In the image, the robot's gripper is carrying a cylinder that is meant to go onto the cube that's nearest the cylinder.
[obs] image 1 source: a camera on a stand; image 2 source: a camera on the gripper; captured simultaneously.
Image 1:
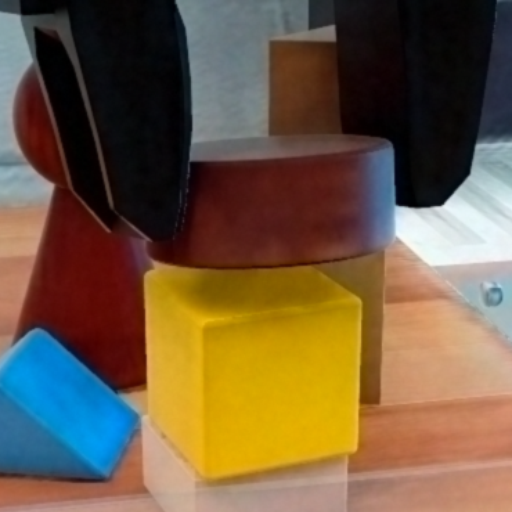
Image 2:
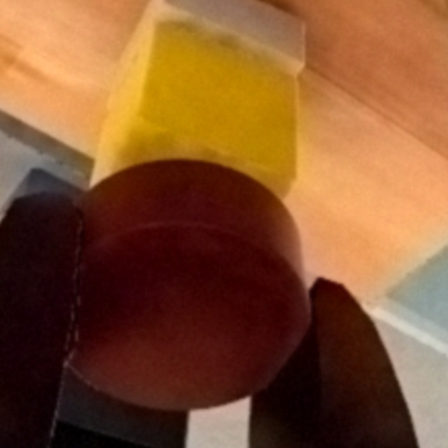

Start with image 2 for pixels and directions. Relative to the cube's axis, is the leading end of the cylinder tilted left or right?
Left

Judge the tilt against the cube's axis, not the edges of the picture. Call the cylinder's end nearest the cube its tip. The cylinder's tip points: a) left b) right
a

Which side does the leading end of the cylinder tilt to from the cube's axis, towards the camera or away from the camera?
Away

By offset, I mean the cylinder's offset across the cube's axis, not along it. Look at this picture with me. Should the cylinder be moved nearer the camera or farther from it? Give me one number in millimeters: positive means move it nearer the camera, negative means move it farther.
+4.7 mm

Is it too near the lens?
No

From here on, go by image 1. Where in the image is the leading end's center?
[270, 248]

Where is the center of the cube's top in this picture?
[249, 283]

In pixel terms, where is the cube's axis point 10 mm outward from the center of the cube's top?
[249, 225]

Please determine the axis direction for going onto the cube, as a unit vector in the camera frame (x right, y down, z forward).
[0.01, 0.92, 0.40]

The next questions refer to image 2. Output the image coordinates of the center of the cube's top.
[185, 207]

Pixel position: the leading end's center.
[180, 257]

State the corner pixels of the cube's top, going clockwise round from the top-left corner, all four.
[137, 118], [300, 182], [225, 282], [78, 230]

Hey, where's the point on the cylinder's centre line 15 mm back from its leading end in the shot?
[178, 320]

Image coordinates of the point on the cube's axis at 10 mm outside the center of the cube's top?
[179, 251]

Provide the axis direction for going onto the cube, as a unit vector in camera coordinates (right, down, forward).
[0.11, -0.75, 0.65]

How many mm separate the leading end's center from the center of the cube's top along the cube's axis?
7.0 mm

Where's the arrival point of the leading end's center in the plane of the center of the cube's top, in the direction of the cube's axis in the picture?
[184, 226]

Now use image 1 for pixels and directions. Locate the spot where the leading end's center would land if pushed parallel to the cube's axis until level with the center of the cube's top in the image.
[270, 289]
